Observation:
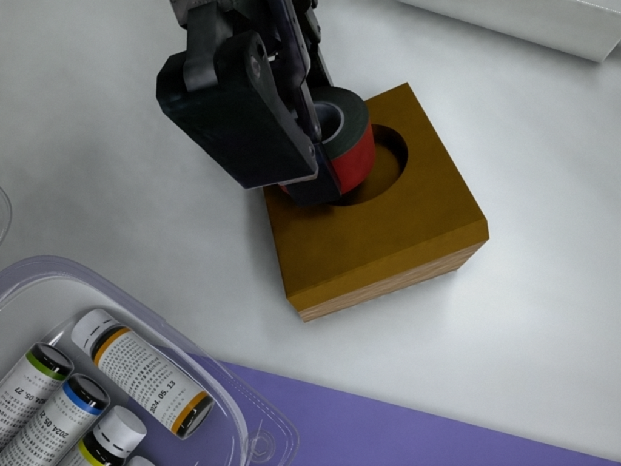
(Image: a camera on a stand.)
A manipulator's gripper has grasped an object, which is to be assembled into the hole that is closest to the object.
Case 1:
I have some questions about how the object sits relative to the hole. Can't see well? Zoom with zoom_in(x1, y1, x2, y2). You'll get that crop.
zoom_in(240, 40, 480, 280)
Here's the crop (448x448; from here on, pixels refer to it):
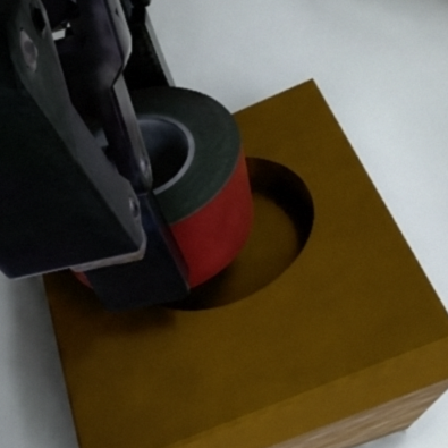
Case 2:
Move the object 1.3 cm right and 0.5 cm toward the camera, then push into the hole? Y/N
No. Tilt the object's tail end 7° left and 2° away from the camera, pivoting on its leading end. Then make that move, and push it straight in.
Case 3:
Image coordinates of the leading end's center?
x=155, y=224
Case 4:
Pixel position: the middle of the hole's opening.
x=213, y=229
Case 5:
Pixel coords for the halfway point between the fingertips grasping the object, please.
x=153, y=217
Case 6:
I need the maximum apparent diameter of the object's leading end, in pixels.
196 px
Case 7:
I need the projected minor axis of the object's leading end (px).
138 px
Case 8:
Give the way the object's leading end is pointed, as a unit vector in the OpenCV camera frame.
[0.21, 0.56, 0.80]
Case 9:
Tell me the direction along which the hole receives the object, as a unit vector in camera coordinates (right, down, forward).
[0.34, 0.54, 0.77]
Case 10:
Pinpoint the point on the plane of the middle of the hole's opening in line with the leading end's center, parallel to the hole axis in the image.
x=162, y=237
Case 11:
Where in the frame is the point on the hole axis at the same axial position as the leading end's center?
x=207, y=215
